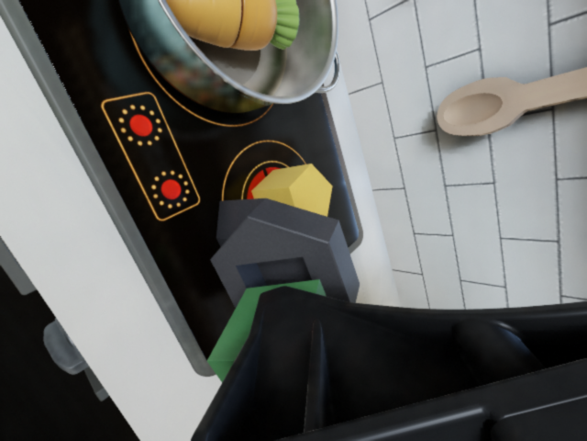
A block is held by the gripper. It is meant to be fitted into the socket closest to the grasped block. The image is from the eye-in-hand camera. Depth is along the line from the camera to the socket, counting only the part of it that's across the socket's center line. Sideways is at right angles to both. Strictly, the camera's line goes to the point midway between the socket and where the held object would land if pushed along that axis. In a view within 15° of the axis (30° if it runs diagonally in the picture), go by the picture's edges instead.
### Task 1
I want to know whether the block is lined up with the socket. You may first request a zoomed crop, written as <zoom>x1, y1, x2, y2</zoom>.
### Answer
<zoom>230, 180, 490, 440</zoom>
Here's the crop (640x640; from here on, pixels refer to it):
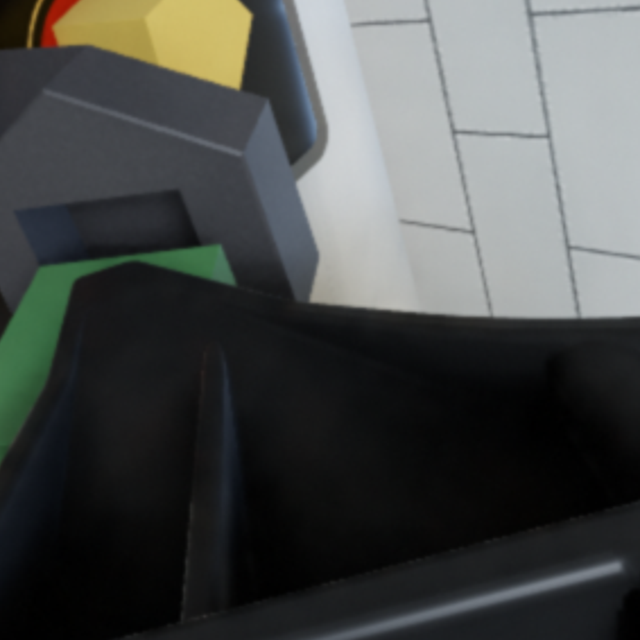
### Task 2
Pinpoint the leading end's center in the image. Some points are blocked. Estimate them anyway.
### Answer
(150, 308)
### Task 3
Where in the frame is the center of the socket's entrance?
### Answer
(116, 258)
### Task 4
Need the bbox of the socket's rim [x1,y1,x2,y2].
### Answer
[12, 189, 226, 316]
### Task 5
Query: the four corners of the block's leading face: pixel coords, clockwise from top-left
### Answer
(40, 266), (220, 244), (264, 351), (92, 362)
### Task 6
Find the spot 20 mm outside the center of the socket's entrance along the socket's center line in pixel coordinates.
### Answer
(77, 325)
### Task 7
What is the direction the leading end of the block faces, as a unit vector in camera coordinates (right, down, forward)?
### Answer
[0.25, -0.50, 0.83]
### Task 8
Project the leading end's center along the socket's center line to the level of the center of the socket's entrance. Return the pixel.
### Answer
(174, 261)
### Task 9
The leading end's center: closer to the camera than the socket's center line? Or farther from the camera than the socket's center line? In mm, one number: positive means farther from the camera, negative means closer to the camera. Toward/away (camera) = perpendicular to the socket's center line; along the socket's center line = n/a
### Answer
-7.2
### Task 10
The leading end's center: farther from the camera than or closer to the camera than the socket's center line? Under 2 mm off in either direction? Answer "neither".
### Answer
Closer
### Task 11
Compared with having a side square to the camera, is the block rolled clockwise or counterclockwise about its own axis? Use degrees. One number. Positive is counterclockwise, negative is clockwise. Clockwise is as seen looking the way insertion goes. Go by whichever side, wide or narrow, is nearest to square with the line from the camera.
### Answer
35
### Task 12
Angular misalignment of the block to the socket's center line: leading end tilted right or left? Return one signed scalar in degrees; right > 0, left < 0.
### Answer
-5
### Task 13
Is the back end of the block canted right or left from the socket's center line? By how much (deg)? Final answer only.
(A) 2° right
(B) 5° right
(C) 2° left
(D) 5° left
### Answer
B
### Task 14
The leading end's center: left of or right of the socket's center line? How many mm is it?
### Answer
Right, 10.6 mm
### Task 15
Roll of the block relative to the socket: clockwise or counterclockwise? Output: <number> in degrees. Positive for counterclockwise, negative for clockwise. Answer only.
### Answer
-1
